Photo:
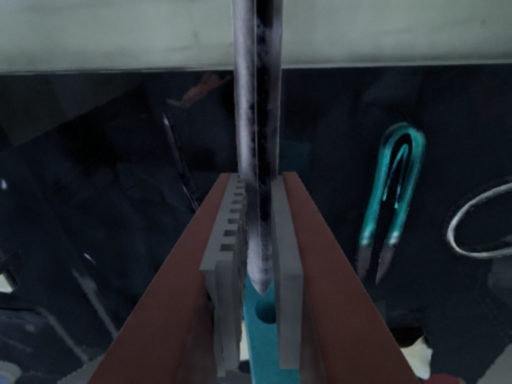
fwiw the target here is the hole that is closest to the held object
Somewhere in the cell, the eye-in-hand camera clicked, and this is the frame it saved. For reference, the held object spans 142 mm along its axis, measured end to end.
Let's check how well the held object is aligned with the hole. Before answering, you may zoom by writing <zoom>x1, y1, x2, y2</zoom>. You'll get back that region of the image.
<zoom>170, 180, 330, 340</zoom>
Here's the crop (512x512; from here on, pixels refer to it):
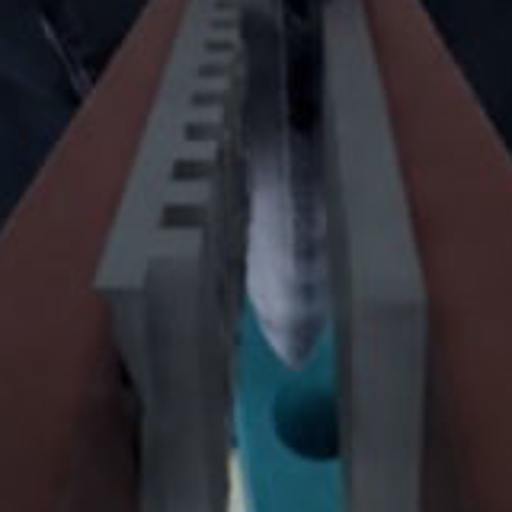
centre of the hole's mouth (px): (317, 413)
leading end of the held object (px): (297, 364)
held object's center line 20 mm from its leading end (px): (293, 244)
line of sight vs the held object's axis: 35°
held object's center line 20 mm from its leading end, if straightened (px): (296, 241)
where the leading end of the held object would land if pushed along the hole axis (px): (298, 390)
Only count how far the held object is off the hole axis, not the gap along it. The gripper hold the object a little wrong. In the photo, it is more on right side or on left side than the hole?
Left side
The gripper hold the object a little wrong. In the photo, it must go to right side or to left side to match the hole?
Right side
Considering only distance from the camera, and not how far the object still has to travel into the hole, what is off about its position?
It is too far from the camera
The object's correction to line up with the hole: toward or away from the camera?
Toward
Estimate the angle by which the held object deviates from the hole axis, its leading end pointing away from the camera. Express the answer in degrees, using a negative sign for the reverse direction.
1
